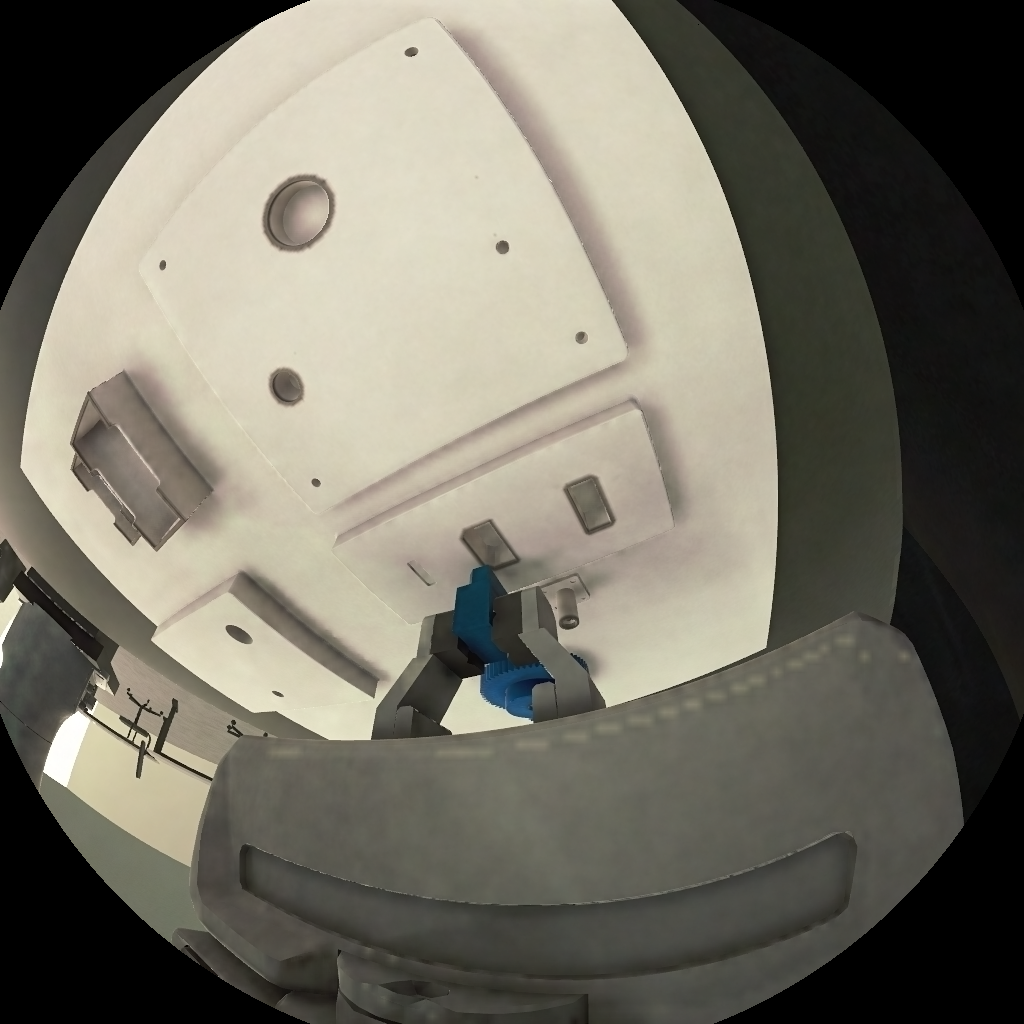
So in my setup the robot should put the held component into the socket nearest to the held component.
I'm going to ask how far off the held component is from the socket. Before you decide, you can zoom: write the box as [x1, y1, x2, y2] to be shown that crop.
[410, 530, 590, 710]
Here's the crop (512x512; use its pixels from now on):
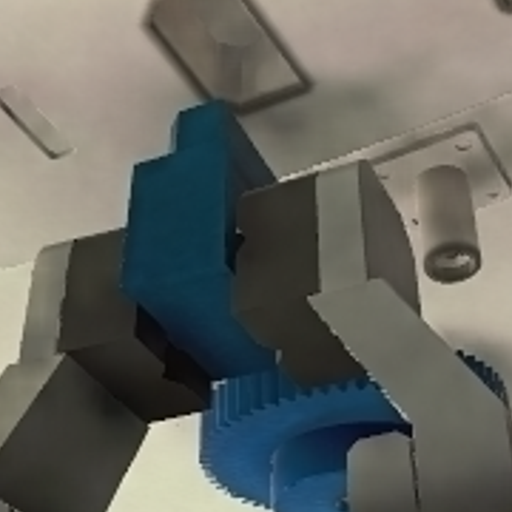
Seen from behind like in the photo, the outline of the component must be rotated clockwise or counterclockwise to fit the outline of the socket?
counterclockwise
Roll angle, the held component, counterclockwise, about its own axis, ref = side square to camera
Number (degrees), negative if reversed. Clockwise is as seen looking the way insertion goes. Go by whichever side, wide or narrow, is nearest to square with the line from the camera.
28
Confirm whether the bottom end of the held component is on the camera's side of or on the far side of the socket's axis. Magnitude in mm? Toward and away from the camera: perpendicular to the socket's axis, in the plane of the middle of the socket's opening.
Far side, 10.7 mm
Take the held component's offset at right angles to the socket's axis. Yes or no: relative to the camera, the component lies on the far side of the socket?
Yes
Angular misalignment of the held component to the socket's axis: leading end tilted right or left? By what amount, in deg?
Right, 1°
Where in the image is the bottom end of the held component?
(223, 150)
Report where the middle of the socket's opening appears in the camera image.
(223, 51)
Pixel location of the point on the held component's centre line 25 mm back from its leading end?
(216, 321)
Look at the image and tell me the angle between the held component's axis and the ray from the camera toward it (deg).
48°
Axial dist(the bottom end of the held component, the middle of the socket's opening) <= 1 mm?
No
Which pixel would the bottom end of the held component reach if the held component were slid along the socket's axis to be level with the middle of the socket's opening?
(223, 112)
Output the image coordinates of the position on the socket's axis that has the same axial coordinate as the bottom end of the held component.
(222, 88)
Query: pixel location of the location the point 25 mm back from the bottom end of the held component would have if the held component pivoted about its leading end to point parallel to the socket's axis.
(220, 321)
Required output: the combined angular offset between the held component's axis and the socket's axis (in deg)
1°
